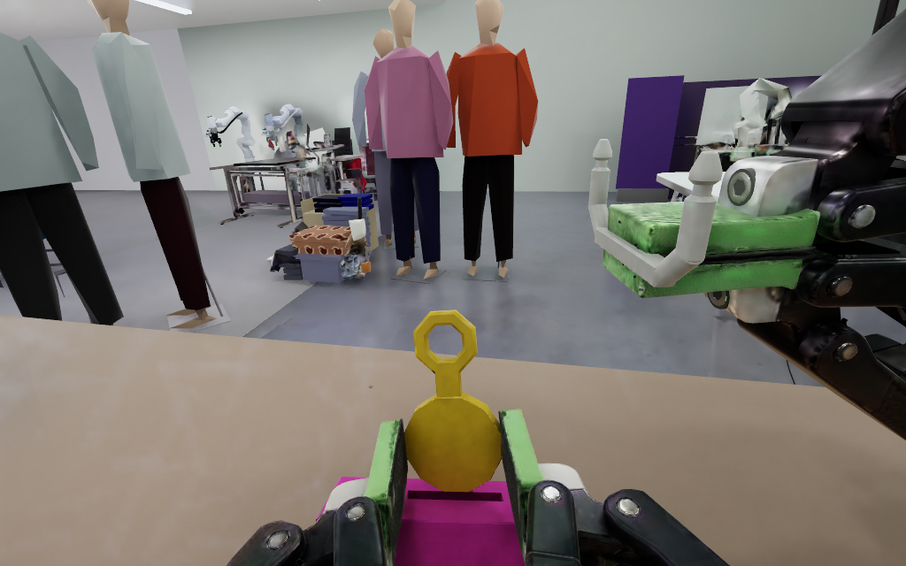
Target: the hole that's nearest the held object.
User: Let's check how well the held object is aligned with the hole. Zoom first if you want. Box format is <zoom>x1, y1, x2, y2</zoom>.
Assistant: <zoom>280, 246, 600, 566</zoom>
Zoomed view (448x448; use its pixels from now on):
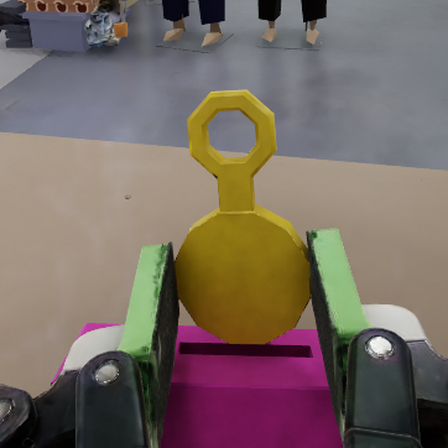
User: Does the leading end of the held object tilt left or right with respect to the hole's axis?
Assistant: right
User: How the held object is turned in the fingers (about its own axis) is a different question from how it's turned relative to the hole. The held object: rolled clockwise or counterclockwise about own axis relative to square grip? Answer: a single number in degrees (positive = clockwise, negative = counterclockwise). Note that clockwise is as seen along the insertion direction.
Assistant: 10.3
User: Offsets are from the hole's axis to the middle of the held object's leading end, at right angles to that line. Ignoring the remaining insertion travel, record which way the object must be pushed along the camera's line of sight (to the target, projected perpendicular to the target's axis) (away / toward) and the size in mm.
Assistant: Away, 2 mm
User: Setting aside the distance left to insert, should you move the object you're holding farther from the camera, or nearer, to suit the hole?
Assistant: Farther
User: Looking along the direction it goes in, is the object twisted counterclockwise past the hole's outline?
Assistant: No.
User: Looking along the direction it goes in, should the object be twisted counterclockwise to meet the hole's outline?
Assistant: Yes.
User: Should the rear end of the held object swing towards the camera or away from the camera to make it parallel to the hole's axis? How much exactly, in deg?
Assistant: 6.0° away
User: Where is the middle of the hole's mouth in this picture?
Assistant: (245, 349)
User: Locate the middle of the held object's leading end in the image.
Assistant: (248, 338)
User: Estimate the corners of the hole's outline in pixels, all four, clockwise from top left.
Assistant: (179, 342), (310, 345), (313, 357), (176, 354)
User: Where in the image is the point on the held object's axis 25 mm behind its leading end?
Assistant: (241, 248)
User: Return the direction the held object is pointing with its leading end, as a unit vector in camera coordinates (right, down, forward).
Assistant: [0.08, 0.99, 0.06]
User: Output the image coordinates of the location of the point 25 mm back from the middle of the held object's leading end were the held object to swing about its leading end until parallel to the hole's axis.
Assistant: (251, 244)
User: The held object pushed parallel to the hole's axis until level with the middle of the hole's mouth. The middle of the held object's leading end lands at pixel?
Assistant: (247, 353)
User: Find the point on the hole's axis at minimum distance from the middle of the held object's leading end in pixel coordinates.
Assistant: (245, 334)
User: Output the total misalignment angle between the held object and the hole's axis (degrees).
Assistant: 8.9
